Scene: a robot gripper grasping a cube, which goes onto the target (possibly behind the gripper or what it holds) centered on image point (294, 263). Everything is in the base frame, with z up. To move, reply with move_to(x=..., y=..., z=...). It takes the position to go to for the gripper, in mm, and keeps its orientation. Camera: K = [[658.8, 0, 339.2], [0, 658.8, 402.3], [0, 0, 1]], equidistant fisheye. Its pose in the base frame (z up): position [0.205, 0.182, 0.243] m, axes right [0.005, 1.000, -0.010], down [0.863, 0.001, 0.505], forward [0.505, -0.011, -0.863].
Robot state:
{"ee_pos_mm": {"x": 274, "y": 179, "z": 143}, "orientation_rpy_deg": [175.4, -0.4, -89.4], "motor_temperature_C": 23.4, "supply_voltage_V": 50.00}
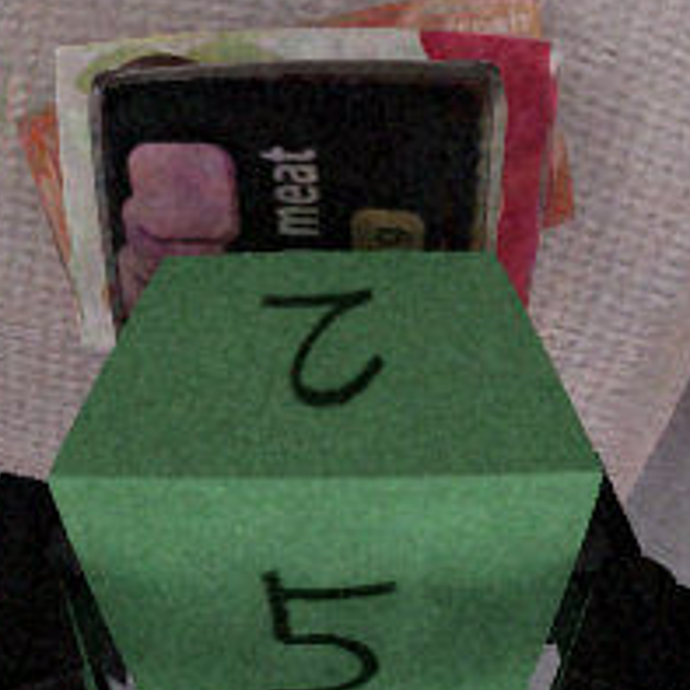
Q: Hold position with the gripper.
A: move_to(x=274, y=179, z=143)
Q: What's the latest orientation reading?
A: [175.4, -0.4, -89.4]
